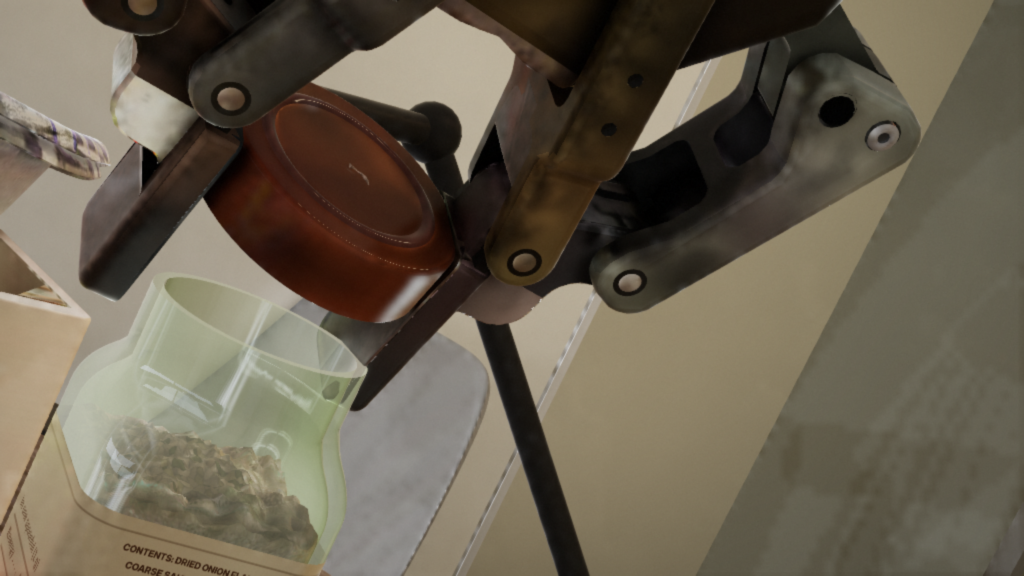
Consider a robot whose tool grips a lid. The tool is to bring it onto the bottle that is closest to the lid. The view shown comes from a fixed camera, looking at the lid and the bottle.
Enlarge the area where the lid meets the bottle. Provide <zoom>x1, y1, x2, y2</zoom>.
<zoom>80, 120, 510, 550</zoom>
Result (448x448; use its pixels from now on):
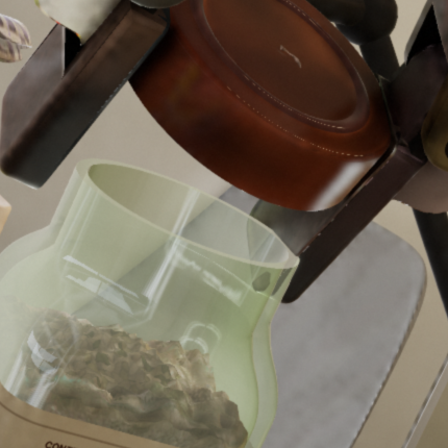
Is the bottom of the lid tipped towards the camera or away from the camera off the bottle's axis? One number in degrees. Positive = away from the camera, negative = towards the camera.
20
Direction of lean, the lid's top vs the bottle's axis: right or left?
Right
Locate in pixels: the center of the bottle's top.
(189, 212)
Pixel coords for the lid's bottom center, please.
(236, 103)
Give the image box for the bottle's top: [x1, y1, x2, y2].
[77, 158, 299, 268]
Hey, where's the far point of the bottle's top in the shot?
(200, 189)
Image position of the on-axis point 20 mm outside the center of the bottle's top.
(241, 99)
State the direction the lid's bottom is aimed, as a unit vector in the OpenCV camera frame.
[-0.63, 0.66, 0.41]
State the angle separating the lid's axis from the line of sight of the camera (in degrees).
63°
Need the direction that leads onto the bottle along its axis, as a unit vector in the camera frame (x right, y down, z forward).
[-0.43, 0.89, 0.13]
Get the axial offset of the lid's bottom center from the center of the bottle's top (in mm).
19.2 mm
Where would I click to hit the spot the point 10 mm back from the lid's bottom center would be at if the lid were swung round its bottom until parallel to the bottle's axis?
(262, 46)
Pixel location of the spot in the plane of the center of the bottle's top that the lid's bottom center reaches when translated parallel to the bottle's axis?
(187, 210)
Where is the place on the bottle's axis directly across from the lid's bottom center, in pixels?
(239, 104)
